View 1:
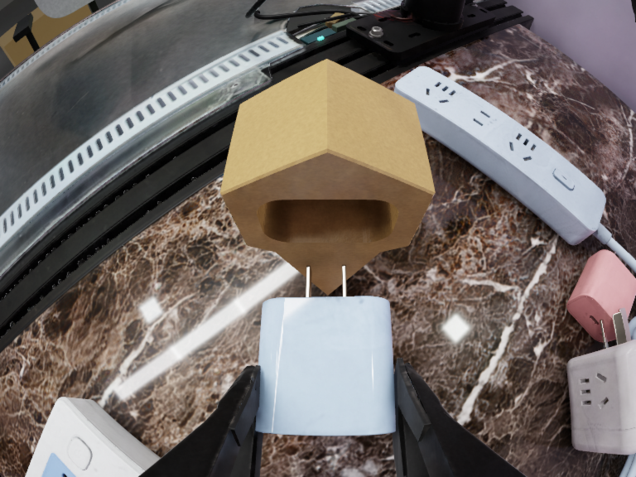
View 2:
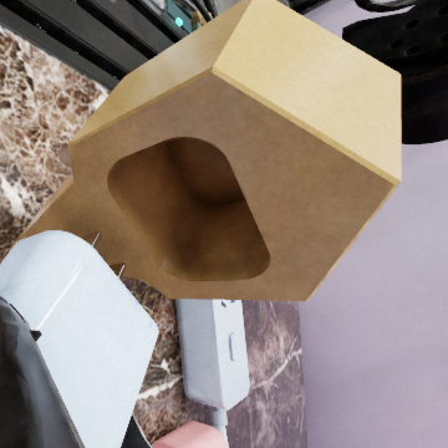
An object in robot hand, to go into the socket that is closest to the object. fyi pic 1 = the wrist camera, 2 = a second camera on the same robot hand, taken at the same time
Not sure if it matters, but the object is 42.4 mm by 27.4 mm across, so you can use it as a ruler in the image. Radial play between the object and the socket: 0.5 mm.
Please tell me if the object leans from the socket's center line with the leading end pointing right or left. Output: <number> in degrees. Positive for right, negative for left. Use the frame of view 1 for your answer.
0

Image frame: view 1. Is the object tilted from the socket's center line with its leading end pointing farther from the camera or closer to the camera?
farther

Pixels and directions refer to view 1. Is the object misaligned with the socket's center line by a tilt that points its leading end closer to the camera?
no

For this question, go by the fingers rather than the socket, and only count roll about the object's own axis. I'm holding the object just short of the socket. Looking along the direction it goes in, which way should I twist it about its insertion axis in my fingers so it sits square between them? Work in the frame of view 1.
Clockwise

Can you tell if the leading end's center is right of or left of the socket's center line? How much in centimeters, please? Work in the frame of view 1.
0.0 cm

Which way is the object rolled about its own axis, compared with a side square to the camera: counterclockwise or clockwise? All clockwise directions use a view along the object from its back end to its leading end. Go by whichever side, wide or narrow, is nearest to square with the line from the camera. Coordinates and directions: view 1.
counterclockwise

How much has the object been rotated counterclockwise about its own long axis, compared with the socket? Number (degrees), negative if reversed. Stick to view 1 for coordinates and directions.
+3

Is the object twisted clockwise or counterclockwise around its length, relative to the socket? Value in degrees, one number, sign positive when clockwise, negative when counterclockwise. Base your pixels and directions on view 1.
-3

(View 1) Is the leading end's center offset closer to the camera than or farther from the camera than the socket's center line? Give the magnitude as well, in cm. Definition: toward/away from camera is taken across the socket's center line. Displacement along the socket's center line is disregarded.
2.1 cm farther

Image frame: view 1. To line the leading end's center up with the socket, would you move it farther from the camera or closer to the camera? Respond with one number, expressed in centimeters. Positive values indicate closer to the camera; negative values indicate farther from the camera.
+2.1
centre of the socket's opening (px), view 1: x=327, y=223
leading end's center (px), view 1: x=326, y=267
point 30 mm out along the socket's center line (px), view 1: x=327, y=317
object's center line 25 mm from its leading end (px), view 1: x=326, y=335
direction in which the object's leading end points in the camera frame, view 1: [0.01, -0.87, 0.49]
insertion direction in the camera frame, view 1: [0.01, -0.90, 0.44]
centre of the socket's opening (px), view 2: x=184, y=222
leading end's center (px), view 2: x=105, y=250
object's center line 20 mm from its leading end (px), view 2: x=77, y=304
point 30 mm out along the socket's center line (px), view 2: x=139, y=320
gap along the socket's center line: 0.7 cm
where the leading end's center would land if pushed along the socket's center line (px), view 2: x=115, y=233
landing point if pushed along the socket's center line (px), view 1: x=326, y=250

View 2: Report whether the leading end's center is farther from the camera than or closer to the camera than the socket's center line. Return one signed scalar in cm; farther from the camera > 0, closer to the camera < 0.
+1.5
